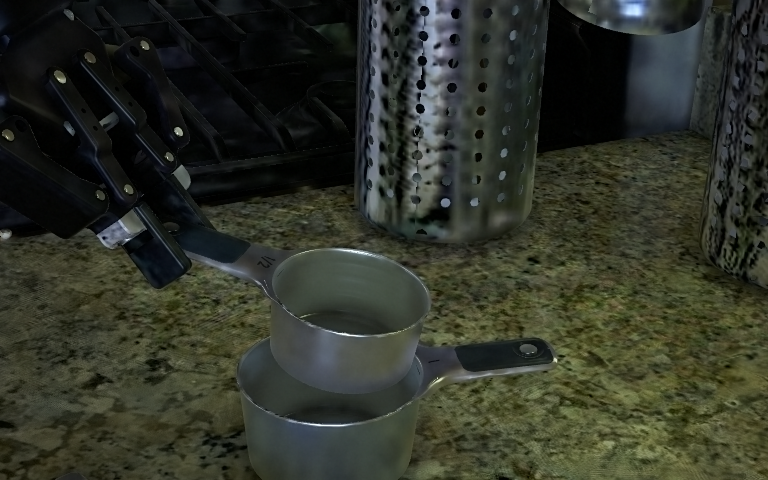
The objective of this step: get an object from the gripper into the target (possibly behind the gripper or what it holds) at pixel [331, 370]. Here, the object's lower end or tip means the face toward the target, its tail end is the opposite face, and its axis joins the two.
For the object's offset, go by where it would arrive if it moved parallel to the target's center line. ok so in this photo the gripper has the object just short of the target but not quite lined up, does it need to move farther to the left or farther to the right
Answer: farther to the left

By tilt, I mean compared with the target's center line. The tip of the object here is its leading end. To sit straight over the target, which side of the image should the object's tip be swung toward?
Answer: Right

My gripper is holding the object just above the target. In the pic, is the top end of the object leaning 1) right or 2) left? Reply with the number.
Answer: 1

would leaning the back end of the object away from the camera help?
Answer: yes

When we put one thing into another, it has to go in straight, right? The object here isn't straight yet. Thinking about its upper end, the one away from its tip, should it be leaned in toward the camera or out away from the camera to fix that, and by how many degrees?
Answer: Out away from the camera, 3 degrees.

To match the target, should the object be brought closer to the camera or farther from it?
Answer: Closer

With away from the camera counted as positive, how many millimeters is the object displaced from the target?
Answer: 5 mm
